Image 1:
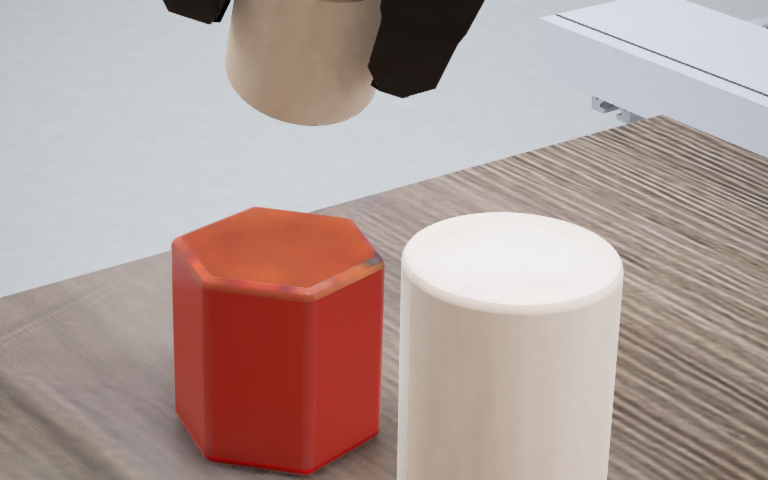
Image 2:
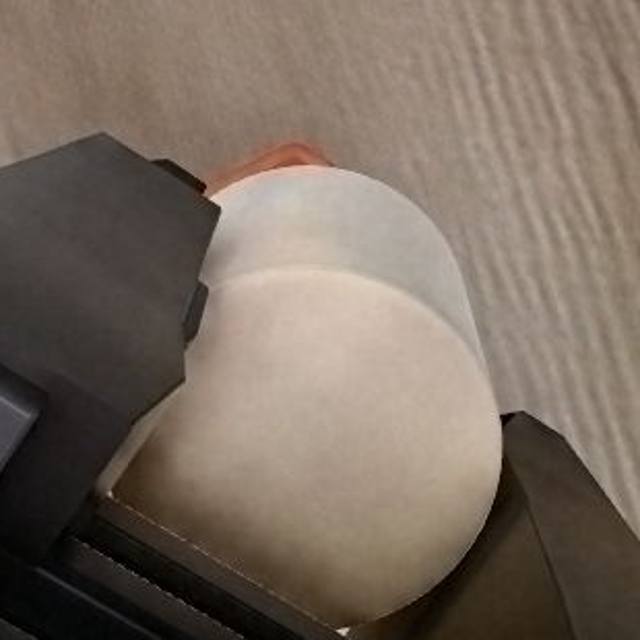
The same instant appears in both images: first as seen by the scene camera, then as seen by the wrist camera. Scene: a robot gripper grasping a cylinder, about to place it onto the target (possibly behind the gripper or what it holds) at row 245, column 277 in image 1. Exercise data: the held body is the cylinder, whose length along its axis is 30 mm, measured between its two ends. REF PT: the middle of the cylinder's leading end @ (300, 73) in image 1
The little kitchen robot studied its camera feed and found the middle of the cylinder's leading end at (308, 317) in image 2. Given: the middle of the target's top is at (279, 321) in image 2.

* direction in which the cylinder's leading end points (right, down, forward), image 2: [-0.05, -0.24, 0.97]
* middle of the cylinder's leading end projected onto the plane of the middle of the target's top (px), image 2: (312, 344)
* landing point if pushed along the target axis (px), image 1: (299, 248)
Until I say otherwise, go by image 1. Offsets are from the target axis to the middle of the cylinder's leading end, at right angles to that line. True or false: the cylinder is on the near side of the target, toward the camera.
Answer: True
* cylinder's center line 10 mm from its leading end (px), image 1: (309, 33)
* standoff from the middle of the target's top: 3.63 cm
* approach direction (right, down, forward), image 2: [-0.03, 0.18, 0.98]
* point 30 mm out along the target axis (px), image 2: (269, 295)
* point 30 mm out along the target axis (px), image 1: (277, 101)
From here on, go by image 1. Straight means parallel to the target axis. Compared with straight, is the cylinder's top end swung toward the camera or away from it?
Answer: The top end is swung toward the camera.
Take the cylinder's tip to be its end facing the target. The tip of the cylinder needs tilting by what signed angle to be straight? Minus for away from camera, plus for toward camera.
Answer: +23°
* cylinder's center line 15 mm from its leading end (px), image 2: (309, 380)
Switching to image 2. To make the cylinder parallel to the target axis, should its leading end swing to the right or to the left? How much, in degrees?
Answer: 1 degree right
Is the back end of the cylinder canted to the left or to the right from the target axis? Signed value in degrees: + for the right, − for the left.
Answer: 1
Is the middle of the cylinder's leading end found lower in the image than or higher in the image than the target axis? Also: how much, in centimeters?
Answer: 0.26 cm lower
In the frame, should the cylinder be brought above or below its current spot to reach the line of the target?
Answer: Above
